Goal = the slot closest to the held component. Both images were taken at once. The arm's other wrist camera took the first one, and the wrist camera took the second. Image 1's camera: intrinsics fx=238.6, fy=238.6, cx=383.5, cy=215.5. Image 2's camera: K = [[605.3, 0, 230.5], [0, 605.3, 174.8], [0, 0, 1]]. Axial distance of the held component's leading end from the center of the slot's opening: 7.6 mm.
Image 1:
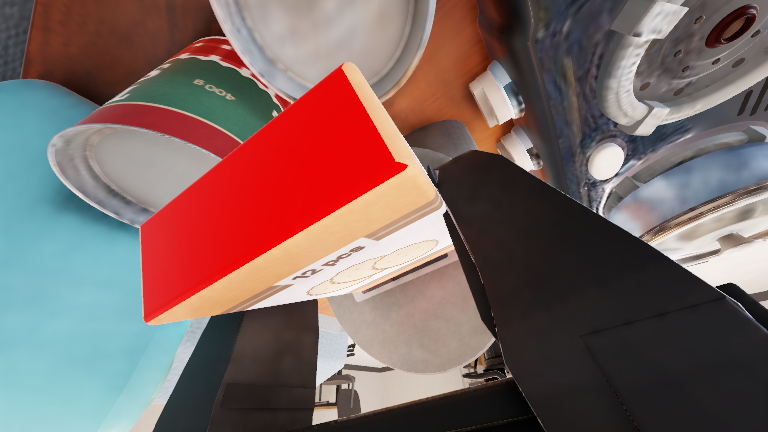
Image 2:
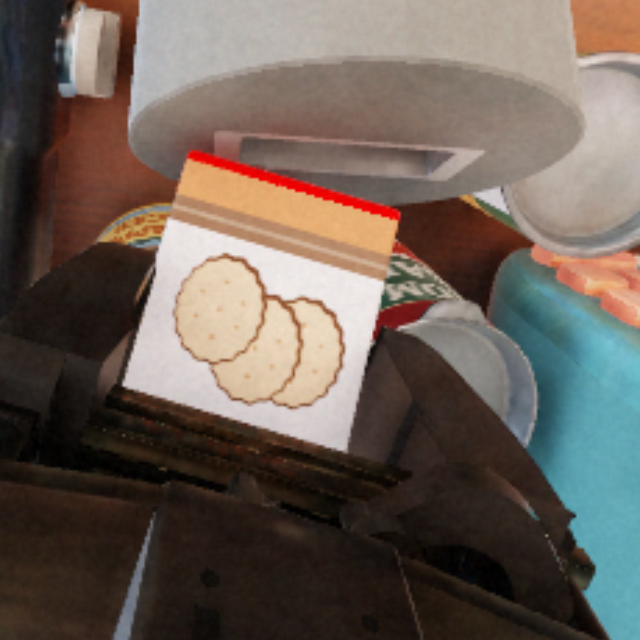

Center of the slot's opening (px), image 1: [391, 257]
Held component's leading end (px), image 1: [402, 247]
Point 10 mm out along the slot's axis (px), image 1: [378, 260]
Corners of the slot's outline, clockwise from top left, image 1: [347, 258], [427, 212], [448, 256], [361, 295]
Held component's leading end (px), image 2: [291, 187]
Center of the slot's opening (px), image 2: [341, 158]
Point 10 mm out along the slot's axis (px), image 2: [342, 199]
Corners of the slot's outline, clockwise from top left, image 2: [242, 136], [462, 152], [426, 176], [233, 163]
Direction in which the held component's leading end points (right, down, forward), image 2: [0.28, -0.94, 0.21]
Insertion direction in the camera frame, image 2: [0.04, -0.96, 0.28]
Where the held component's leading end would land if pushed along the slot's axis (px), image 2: [292, 155]
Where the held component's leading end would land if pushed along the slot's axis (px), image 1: [411, 245]
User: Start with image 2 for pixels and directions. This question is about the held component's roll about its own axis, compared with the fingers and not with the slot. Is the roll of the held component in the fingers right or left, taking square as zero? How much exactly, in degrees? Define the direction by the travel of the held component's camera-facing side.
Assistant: 2 deg left
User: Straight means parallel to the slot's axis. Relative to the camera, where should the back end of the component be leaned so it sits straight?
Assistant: Toward the camera
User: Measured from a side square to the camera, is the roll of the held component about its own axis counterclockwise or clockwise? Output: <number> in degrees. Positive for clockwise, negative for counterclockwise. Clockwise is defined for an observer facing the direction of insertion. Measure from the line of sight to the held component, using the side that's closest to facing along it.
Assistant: 6
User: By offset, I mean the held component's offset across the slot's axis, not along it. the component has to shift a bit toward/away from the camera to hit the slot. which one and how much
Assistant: away, 1.9 mm
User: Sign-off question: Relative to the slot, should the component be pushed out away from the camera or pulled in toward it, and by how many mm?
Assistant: Out away from the camera, 1.9 mm
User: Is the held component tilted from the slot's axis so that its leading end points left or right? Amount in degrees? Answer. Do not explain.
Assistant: 14 deg right
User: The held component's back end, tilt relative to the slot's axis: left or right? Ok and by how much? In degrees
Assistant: 14 deg left
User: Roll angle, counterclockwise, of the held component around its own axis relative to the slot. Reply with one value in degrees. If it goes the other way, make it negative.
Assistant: 1
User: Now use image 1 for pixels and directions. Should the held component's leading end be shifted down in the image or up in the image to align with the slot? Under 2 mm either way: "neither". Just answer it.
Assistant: Down
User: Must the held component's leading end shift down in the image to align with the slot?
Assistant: Yes
